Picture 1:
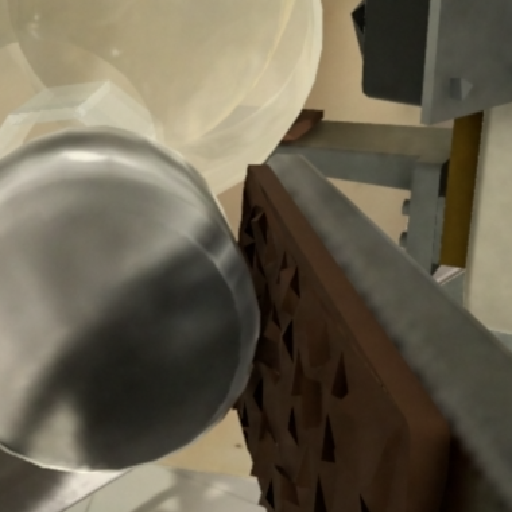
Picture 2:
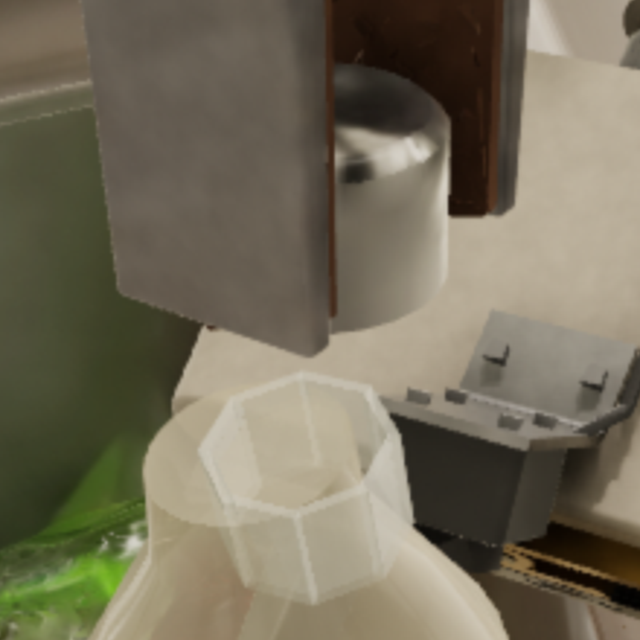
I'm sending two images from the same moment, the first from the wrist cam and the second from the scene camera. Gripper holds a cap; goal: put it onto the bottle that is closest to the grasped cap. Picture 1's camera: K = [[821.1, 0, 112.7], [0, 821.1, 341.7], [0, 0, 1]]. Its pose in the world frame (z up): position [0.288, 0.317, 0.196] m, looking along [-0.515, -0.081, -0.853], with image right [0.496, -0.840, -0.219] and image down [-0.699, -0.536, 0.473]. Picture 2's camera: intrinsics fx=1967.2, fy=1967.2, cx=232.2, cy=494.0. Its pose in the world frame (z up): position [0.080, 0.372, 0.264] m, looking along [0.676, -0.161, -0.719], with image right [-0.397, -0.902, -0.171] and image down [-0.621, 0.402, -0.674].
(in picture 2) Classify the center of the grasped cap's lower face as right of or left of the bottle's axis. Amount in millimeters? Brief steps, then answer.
Leading end at (318, 269), bottle at (298, 441)
Gap along the axis ≈ 20.0 mm
Pushed straight on, it lands at (340, 391)
Its miss has a component of 51.1 px right
Scale that way ≈ 8.18 px/mm
Offset = 51.1 / 8.18 = 6.2 mm
Answer: Right, 6.2 mm
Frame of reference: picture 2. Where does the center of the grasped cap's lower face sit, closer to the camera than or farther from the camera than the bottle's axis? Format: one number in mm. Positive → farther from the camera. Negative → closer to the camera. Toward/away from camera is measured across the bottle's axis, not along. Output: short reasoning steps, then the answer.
Picture 2: leading end at (318, 269), bottle at (298, 441)
Picture 1: leading end at (94, 262), bottle at (61, 198)
Let g be the gap along the axis, d the offset away from picture 2's camera, and s the offset to the right in picture 2
s ≈ 6.2 mm
In picture 2 it looks 19.1 mm out along the axis: 0.71 g + 0.71 d - 0.01 s = 19.1
In picture 1 it looks 2.9 mm out along the axis: 0.42 g - 0.9 d + 0.14 s = 2.9
Solving: g = 19.9 mm, d = 7.0 mm
Answer: 7.0
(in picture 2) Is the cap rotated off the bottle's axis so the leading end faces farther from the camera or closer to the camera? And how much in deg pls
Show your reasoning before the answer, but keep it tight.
If it were straight, the cap would be seen about 50° from end-on
It's seen about 61° from end-on
Its back end leans 61 - 50 = 11° farther from the camera, so its leading end points closer to the camera
Answer: Closer, 11 deg
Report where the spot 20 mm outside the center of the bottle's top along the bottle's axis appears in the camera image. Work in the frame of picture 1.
(12, 256)
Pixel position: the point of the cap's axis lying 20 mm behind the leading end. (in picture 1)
(94, 350)
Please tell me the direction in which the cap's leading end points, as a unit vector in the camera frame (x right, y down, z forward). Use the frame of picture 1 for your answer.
[-0.02, -0.47, 0.88]
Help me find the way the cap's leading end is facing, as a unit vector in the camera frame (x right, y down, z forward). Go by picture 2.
[0.04, 0.82, 0.58]
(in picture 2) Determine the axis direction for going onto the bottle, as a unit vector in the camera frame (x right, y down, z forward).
[0.17, 0.67, 0.72]
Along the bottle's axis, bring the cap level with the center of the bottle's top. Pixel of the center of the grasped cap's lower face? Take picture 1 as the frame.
(131, 203)
